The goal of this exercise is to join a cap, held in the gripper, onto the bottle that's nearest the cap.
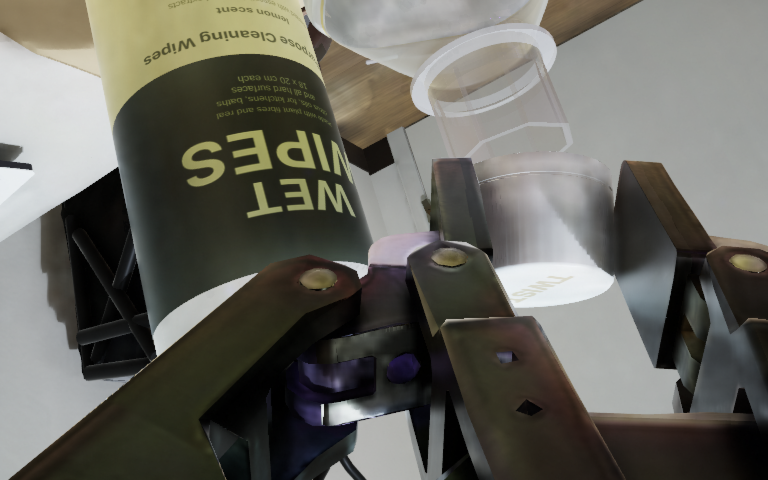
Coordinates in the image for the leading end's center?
[529, 184]
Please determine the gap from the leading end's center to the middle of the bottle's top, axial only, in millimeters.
9.2
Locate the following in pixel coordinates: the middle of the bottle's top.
[514, 155]
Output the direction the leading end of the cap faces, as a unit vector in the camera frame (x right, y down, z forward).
[-0.01, -0.94, 0.33]
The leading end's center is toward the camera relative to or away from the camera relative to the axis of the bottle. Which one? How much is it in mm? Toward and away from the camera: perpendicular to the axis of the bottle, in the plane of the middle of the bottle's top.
4.8 mm toward
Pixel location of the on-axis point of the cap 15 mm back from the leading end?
[534, 255]
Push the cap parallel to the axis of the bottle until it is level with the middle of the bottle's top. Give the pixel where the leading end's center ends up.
[514, 145]
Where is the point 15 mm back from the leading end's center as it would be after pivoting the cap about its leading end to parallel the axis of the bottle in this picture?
[554, 251]
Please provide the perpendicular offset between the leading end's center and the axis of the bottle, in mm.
4.8
